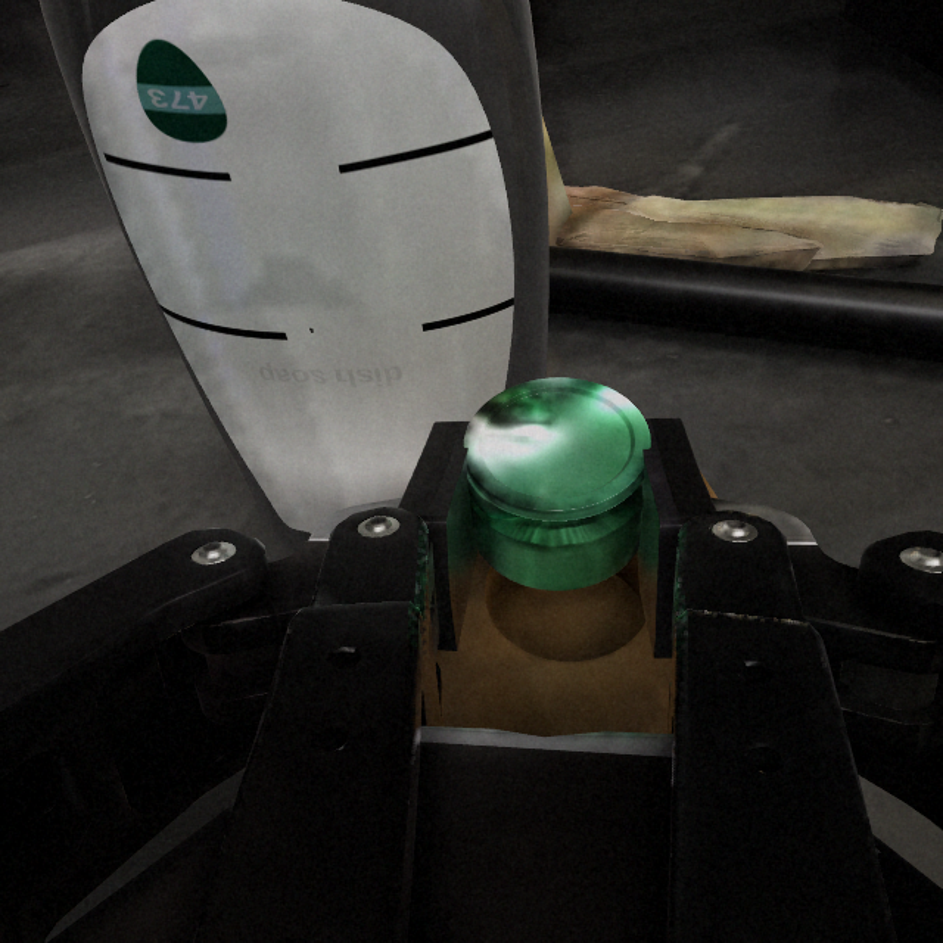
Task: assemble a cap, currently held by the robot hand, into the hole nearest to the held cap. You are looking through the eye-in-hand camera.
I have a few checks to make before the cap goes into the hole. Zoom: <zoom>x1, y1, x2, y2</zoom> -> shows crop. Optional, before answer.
<zoom>370, 350, 740, 720</zoom>
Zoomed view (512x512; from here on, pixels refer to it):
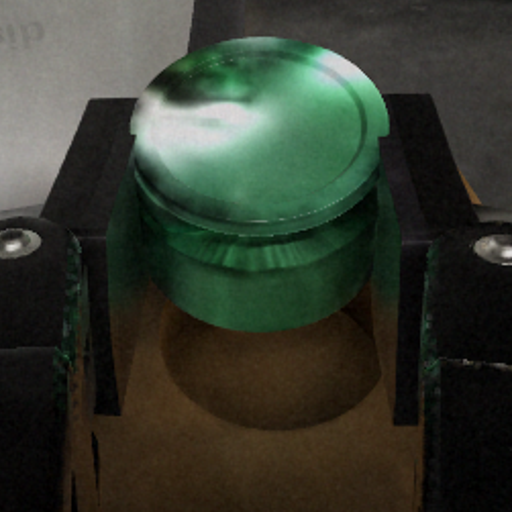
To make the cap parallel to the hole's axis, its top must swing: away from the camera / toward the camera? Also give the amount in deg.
3° away
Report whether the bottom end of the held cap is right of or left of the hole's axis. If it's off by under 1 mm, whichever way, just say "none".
Left
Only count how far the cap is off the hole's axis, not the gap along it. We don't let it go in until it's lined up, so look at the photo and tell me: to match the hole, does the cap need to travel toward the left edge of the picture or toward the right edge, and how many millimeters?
Toward the right edge, 1.7 mm
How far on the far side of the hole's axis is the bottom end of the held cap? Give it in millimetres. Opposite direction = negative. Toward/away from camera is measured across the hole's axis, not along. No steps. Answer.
-2.2
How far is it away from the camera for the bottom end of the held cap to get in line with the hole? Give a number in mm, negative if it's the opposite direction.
2.2
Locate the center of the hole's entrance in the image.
[273, 329]
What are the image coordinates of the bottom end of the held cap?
[259, 232]
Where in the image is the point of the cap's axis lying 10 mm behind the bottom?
[257, 179]
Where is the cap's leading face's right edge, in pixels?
[382, 230]
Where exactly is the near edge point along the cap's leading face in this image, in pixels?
[260, 334]
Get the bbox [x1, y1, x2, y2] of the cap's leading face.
[140, 144, 382, 333]
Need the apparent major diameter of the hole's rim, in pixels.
232
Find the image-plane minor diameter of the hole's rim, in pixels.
187
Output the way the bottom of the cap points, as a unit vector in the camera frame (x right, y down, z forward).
[0.10, 0.67, 0.74]
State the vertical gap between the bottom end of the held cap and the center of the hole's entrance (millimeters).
23.5
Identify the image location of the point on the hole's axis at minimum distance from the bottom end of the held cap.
[272, 218]
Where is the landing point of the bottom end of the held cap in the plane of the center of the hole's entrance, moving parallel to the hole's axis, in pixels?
[261, 342]
